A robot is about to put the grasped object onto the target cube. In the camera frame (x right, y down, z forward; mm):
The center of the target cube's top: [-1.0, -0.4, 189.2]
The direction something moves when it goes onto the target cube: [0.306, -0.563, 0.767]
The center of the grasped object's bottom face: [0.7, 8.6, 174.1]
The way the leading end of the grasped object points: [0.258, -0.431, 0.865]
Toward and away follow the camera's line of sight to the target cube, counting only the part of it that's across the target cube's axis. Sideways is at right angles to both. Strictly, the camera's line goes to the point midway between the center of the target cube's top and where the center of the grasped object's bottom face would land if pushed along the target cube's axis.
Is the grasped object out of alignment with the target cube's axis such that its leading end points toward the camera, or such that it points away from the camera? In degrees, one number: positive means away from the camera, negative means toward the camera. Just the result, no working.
10
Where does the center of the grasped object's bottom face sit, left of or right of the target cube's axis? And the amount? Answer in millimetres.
Right, 6 mm
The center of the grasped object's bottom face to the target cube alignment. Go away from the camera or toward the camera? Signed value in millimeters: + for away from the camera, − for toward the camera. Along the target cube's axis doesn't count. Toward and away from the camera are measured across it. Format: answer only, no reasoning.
4
